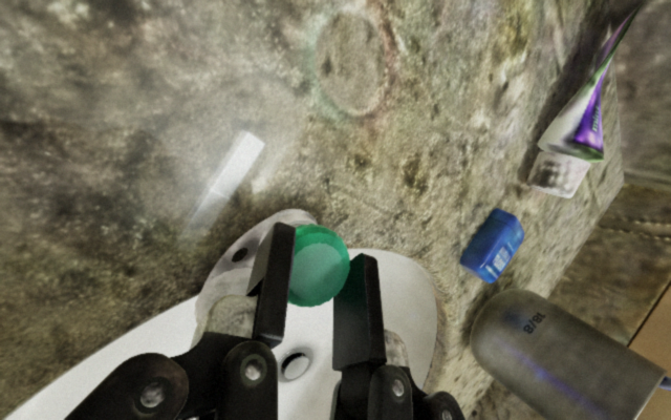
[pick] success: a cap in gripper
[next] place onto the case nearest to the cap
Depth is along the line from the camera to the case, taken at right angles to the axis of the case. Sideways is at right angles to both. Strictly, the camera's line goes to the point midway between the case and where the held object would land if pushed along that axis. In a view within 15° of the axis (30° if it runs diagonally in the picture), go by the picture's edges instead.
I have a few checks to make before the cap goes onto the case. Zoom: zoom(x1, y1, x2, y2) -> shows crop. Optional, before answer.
zoom(230, 190, 370, 330)
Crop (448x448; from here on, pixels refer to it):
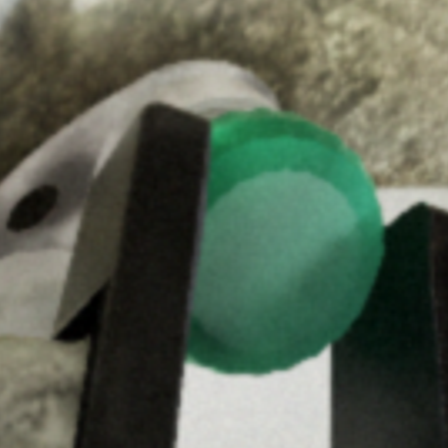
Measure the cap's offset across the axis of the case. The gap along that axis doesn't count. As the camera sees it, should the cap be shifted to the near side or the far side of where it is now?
the near side
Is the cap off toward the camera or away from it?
away
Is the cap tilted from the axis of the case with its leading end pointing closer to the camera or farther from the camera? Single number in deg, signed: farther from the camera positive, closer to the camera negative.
14
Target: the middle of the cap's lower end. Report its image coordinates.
(249, 232)
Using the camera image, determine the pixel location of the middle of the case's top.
(214, 193)
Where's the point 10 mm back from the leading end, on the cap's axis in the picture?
(276, 261)
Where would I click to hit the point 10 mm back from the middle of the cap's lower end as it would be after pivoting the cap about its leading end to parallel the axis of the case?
(286, 275)
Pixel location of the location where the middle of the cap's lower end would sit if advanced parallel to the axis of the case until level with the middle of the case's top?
(226, 207)
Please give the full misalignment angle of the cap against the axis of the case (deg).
14 degrees
